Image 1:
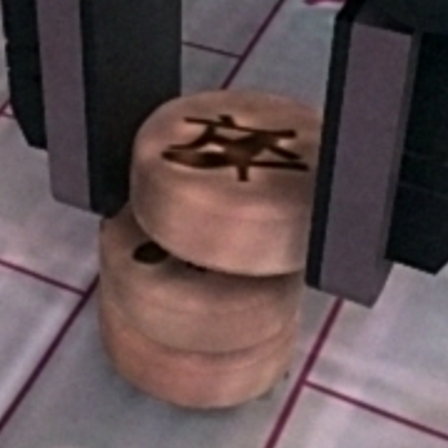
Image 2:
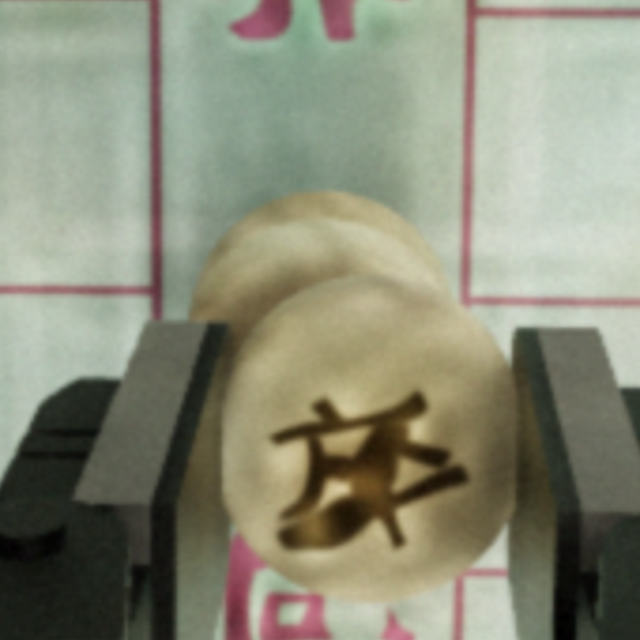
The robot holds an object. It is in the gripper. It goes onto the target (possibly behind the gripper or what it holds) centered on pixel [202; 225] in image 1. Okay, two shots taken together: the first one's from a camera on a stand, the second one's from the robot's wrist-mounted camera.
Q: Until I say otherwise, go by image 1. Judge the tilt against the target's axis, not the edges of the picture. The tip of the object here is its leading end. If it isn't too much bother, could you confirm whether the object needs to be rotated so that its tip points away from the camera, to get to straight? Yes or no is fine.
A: Yes
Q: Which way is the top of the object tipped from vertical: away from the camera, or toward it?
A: away
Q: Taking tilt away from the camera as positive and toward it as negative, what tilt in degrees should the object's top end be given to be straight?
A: -9°
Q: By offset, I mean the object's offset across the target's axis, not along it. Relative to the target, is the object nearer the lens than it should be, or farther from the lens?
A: Nearer
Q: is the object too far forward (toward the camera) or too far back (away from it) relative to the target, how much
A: too far forward, 2 mm
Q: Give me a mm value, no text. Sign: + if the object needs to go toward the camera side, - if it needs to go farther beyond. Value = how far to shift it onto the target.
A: -2
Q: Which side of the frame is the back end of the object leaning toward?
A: Right
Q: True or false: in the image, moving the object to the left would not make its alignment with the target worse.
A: True
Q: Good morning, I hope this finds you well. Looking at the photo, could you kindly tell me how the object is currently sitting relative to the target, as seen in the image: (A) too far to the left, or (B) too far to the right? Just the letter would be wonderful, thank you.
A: B
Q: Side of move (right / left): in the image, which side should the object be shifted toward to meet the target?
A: Left
